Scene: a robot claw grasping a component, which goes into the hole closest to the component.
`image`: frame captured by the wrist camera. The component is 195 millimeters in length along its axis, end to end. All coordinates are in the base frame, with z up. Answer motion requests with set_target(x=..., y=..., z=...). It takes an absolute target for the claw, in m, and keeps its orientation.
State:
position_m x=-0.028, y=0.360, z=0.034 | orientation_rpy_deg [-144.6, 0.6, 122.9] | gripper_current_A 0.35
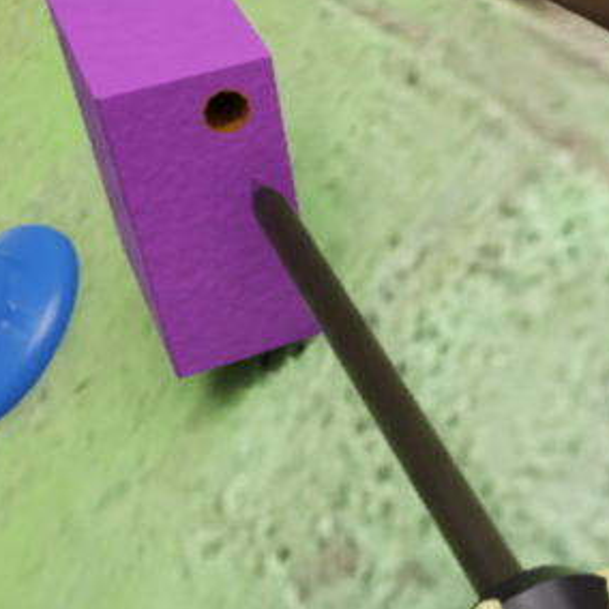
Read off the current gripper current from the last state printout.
0.35 A
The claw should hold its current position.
set_target(x=-0.028, y=0.360, z=0.034)
